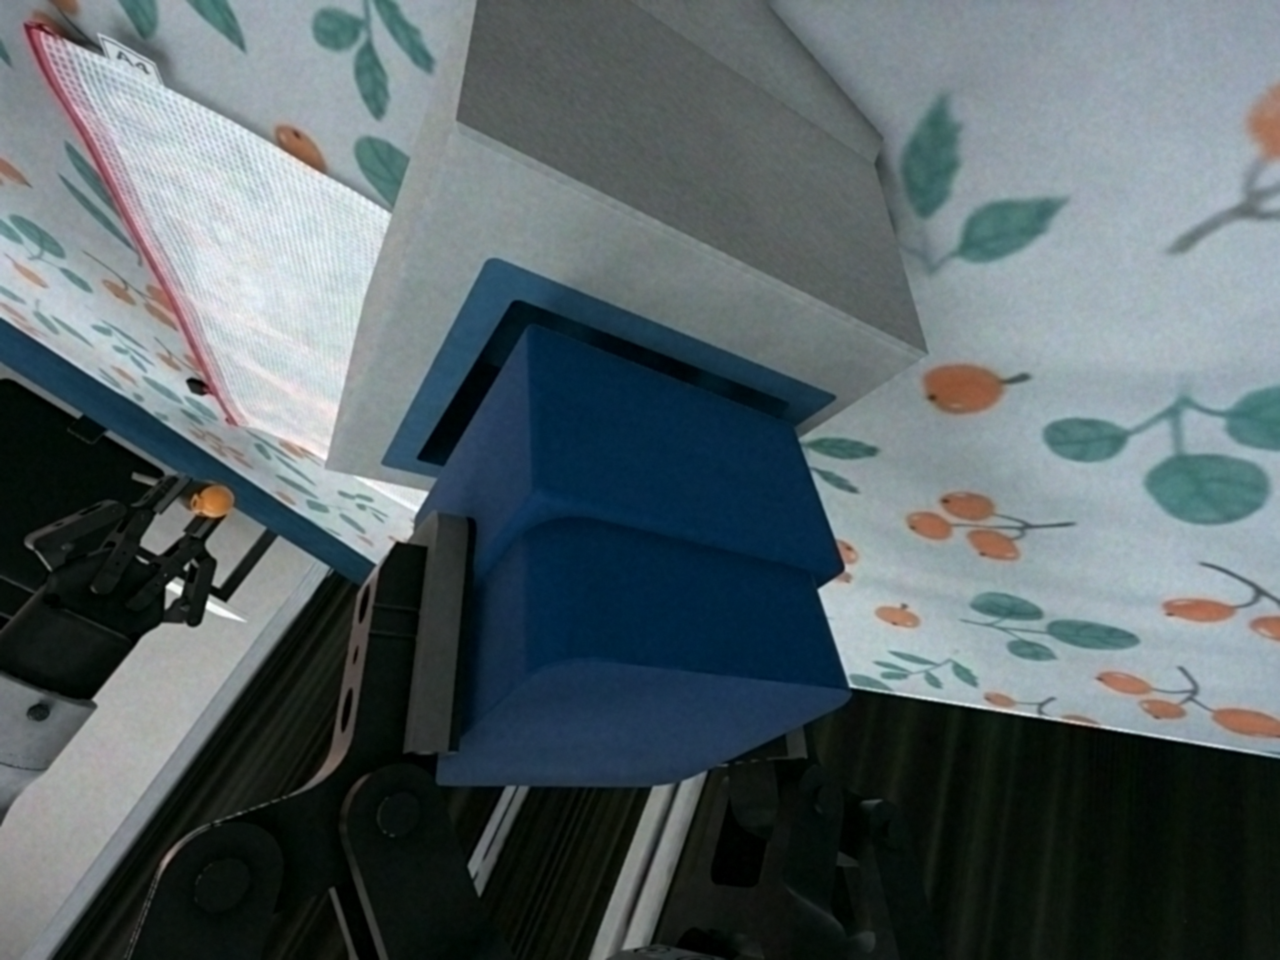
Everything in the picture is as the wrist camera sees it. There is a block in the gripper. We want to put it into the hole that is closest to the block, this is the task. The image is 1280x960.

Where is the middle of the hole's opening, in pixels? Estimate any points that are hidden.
[592, 433]
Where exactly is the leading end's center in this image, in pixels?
[598, 470]
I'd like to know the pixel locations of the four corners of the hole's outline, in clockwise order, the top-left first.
[514, 297], [793, 403], [639, 513], [415, 459]
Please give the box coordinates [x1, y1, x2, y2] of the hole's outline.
[415, 297, 793, 513]
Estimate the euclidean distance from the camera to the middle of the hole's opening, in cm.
15.0 cm
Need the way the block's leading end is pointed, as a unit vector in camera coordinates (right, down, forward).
[-0.13, -0.79, 0.60]
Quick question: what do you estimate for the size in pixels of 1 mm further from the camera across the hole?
2.3
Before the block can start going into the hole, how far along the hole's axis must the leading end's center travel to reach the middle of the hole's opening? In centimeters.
0.93 cm
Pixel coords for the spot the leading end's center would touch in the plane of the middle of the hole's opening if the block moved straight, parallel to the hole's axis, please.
[599, 435]
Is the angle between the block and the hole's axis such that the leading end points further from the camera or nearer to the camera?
further
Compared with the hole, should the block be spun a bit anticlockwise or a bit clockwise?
anticlockwise
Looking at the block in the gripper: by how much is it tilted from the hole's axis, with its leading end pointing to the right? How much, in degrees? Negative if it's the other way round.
-6
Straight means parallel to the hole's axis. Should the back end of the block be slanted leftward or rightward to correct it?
It should be slanted leftward.
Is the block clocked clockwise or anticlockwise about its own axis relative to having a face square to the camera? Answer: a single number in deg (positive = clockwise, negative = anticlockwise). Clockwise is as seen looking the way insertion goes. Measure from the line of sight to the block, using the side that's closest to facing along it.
+34
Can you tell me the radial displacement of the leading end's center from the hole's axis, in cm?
0.15 cm
